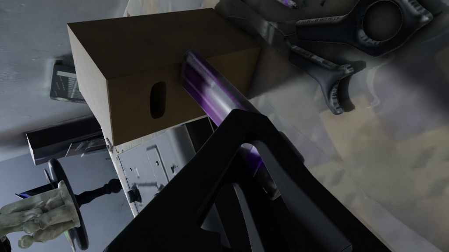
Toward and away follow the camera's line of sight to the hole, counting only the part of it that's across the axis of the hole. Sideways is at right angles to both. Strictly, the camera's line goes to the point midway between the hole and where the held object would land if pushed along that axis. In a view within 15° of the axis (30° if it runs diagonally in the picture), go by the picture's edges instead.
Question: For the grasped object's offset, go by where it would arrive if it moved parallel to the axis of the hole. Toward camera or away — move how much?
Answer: 6.2 mm away from the camera.

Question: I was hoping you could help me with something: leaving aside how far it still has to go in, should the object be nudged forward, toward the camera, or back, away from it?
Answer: back

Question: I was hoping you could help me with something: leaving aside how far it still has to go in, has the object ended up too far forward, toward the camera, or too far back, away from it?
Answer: forward

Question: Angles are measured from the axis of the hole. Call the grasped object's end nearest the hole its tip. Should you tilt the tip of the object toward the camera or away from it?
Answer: away

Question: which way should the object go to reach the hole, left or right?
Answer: left

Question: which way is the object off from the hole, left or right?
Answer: right

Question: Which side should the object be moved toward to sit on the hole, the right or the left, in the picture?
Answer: left
